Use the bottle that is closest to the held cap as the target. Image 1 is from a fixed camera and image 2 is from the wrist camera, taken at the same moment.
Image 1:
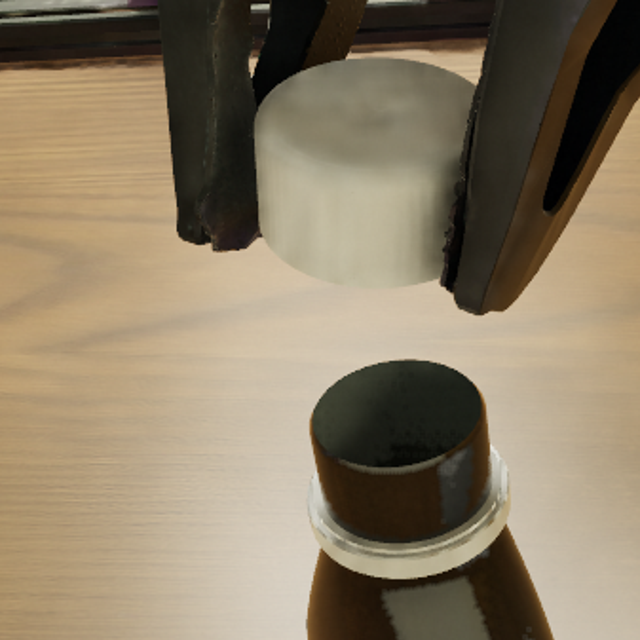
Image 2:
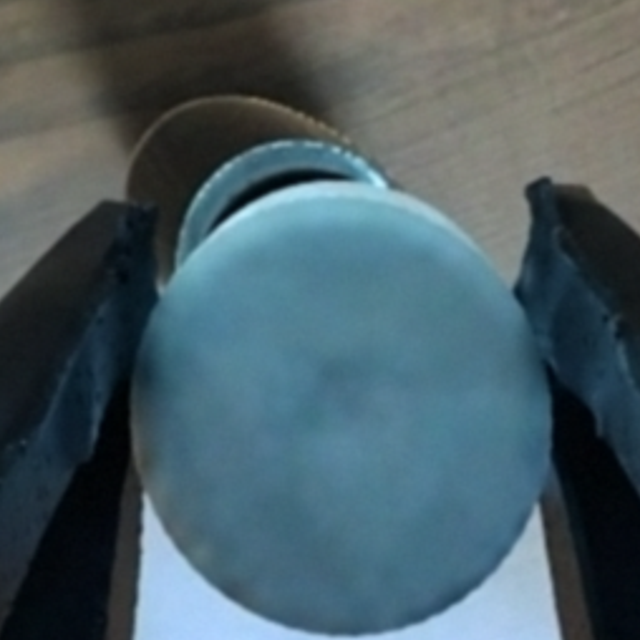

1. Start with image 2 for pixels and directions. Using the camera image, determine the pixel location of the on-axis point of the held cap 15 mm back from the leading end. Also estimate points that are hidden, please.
[337, 413]
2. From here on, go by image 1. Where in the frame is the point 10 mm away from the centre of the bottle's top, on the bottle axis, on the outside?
[388, 354]
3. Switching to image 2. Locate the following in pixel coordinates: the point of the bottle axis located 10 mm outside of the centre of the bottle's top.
[317, 298]
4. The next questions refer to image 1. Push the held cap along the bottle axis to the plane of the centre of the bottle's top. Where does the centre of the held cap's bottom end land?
[404, 401]
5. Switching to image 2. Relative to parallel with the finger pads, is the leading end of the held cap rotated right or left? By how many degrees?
Right, 2 degrees
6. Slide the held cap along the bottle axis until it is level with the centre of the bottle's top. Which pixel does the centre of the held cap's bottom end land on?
[307, 303]
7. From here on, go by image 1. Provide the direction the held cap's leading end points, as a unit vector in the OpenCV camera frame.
[-0.03, 0.77, 0.64]
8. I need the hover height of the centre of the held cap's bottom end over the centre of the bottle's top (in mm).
30.4 mm
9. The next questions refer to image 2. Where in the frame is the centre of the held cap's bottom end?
[340, 366]
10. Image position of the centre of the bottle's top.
[308, 283]
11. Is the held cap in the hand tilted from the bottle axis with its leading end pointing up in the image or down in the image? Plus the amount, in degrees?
Down, 1 degree
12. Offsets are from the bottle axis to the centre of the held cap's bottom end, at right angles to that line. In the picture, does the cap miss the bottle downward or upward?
It misses downward in the picture.
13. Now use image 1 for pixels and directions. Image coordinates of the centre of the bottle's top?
[396, 410]
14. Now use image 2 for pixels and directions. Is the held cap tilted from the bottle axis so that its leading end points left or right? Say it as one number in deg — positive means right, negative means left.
7
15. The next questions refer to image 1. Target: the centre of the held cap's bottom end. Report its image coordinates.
[378, 217]
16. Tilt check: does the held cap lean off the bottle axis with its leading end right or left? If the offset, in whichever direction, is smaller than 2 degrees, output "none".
Left
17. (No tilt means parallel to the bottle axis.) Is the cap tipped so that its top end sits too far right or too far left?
right
